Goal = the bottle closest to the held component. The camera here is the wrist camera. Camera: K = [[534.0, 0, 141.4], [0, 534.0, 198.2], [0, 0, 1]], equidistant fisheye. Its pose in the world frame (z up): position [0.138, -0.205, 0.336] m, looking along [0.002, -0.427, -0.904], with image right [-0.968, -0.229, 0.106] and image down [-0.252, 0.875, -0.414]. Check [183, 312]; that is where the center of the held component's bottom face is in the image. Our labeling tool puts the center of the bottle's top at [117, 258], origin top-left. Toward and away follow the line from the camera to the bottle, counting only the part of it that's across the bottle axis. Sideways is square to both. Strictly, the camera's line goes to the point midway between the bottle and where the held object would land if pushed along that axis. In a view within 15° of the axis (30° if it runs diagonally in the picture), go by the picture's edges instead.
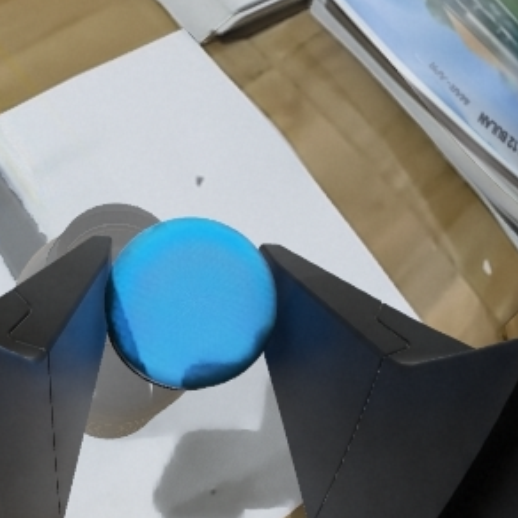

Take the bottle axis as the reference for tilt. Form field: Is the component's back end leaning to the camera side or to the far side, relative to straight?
The back end leans 5.7° to the camera side.
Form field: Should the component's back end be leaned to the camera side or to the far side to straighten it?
The back end should be leaned 5.7° to the far side.
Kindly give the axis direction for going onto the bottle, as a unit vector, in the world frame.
[0.00, 0.00, -1.00]
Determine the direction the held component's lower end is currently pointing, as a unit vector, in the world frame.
[-0.03, -0.09, -0.99]
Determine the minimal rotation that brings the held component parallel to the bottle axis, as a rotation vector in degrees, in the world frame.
[5, -2, 0]
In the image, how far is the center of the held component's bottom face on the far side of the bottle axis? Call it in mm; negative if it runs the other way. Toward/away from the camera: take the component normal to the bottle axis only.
-5.6
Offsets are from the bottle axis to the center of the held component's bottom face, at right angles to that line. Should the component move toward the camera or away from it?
away
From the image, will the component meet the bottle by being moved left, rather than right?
Yes
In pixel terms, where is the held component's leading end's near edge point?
[151, 384]
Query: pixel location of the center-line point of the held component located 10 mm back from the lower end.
[190, 304]
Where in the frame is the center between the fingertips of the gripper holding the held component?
[174, 264]
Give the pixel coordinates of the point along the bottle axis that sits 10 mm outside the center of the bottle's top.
[121, 242]
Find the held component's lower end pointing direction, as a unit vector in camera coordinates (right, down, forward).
[-0.05, 0.34, 0.94]
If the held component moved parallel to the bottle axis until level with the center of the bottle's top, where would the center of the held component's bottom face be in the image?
[180, 315]
